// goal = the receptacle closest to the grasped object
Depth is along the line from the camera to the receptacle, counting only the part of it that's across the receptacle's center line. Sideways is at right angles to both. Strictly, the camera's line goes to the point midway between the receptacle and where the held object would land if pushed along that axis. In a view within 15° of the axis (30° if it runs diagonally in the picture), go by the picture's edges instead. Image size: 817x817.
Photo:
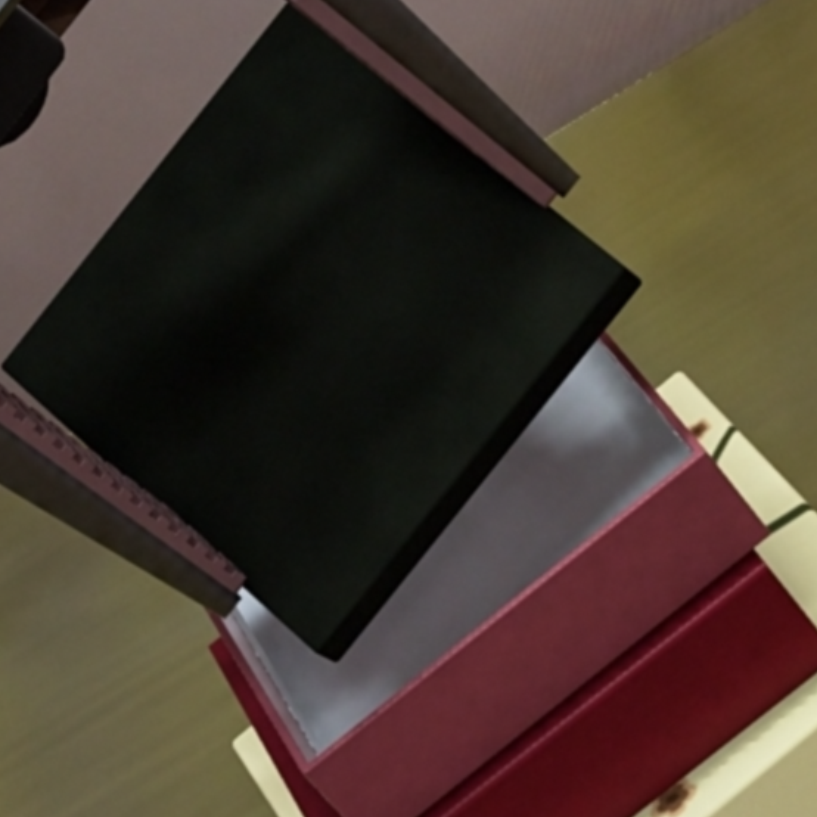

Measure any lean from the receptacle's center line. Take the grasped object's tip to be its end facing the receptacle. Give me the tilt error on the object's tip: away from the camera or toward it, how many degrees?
Away from the camera, 28.1°
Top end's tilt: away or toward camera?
toward
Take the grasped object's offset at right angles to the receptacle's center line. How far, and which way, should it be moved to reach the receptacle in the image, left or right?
5 mm left
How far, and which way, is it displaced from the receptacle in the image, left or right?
5 mm right
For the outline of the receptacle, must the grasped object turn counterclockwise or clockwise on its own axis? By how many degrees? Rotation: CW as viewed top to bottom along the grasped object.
clockwise, 8.5 degrees
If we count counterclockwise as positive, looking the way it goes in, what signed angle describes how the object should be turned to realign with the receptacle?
-8.5°
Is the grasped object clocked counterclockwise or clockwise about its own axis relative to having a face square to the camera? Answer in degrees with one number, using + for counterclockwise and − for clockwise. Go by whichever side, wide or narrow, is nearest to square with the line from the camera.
-5.8
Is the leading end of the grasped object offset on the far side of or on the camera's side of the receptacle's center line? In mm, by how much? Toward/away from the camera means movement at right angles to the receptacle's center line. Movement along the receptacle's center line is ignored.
far side, 1 mm
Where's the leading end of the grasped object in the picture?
(323, 332)
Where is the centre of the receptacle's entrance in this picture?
(416, 489)
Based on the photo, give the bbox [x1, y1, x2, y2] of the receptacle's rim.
[161, 236, 697, 765]
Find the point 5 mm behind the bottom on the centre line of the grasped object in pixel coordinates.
(309, 323)
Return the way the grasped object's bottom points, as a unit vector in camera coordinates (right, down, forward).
[0.44, 0.25, 0.86]
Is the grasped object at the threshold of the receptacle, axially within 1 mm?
no
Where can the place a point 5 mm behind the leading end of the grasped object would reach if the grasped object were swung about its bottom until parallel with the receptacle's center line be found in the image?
(306, 312)
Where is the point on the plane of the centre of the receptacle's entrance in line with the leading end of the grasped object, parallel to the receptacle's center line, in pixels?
(438, 468)
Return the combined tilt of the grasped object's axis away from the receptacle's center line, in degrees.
29.2 degrees
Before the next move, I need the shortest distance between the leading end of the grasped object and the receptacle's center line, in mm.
5 mm
